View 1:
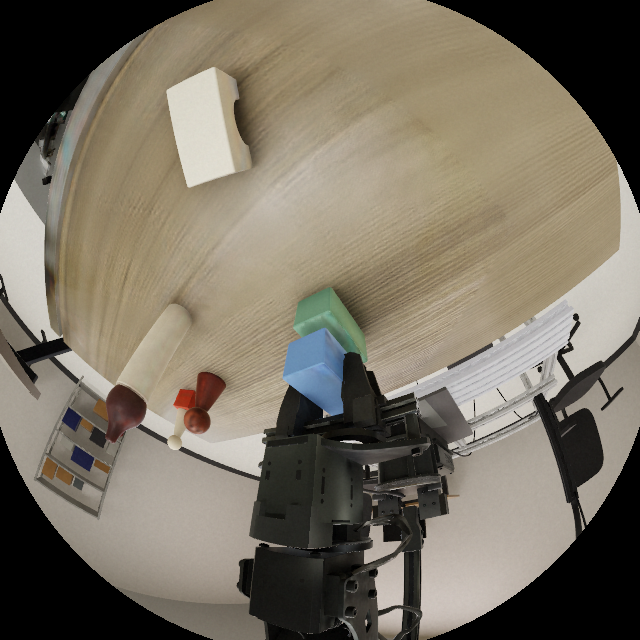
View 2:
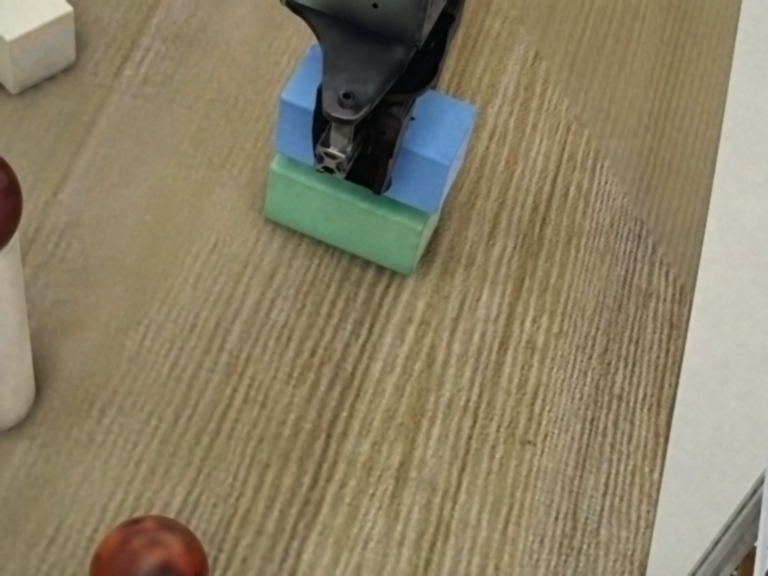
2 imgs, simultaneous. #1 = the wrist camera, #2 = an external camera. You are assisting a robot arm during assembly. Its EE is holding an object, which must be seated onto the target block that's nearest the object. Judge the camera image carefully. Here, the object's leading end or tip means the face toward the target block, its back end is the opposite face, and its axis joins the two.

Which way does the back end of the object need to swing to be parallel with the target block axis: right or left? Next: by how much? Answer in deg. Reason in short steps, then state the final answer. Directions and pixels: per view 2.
Leading end at (368, 156)
10 mm back along its center line: (372, 137)
If it were straight, that would be at (372, 137)
The difference has a component of 0.2 px right
At about 2.95 px/mm, that's 0.2 / 2.95 = 0.1 mm
Its back end leans asin(0.1 / 10) = 1° that way, so its leading end points left
So: 1° left
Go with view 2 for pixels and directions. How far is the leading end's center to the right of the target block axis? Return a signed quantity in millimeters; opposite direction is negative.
2.2
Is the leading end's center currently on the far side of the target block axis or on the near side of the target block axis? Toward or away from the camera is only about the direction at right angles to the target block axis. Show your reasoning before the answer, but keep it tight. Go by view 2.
View 2: leading end at (368, 156), target block at (360, 167)
View 1: leading end at (331, 361), target block at (332, 346)
Let g be the gap along the axis, d the offset away from view 2's camera, and s the offset to the right in view 2
s ≈ 2.2 mm
In view 2 it looks 4.5 mm out along the axis: 0.65 g + 0.76 d = 4.5
In view 1 it looks 10.7 mm out along the axis: 0.73 g - 0.49 d + 0.48 s = 10.7
Solving: g = 10.9 mm, d = -3.4 mm
So: Near side
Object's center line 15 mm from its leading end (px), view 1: (331, 379)
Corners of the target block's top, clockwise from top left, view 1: (290, 328), (327, 309), (369, 361), (337, 373)
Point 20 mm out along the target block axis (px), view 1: (332, 368)
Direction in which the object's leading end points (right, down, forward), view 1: [0.04, -0.65, 0.76]
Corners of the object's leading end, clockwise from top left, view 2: (304, 97), (464, 160), (435, 217), (271, 151)
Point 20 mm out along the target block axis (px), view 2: (367, 130)
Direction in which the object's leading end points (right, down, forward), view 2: [-0.14, 0.57, 0.81]
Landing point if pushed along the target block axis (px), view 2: (364, 176)
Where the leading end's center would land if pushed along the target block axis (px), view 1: (331, 350)
